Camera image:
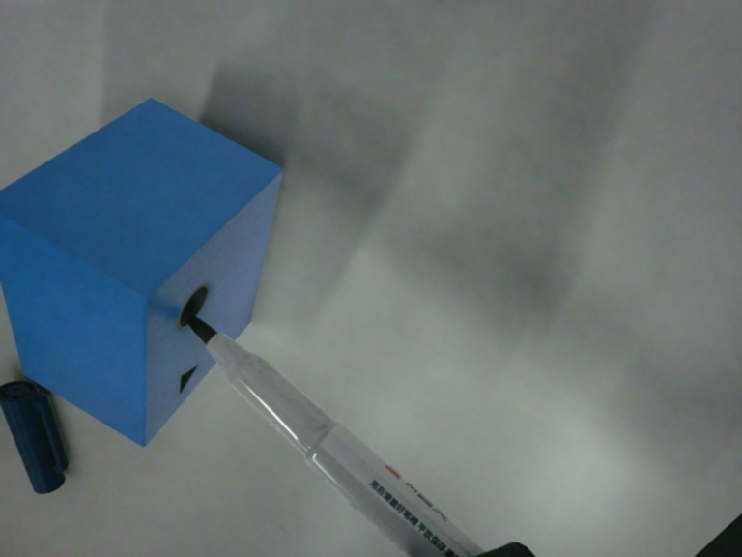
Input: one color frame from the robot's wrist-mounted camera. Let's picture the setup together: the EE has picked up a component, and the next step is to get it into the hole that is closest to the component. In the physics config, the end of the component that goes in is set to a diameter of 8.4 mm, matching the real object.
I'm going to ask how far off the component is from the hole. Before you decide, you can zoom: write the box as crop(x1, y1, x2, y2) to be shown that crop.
crop(100, 240, 300, 440)
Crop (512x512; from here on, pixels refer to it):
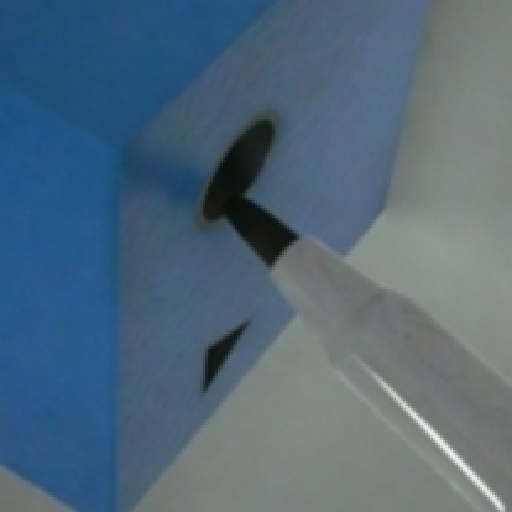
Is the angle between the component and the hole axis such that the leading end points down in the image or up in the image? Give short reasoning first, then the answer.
Leading end at (226, 198)
20 mm back along its center line: (413, 370)
If it were straight, that would be at (446, 325)
The difference has a component of 55.6 px down in the image
At about 13.41 px/mm, that's 55.6 / 13.41 = 4.1 mm
Its back end leans asin(4.1 / 20) = 12° that way, so its leading end points up in the image
Answer: Up
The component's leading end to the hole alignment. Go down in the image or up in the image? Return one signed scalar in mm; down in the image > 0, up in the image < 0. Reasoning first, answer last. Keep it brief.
Leading end at (226, 198), hole at (239, 170)
Gap along the axis ≈ 0.2 mm
Pushed straight in, it lands at (224, 197)
Its miss has a component of 30.6 px down in the image
Scale that way ≈ 13.1 px/mm
Offset = 30.6 / 13.1 = 2.3 mm
Answer: -2.3
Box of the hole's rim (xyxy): [203, 119, 273, 221]
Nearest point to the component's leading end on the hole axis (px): (240, 171)
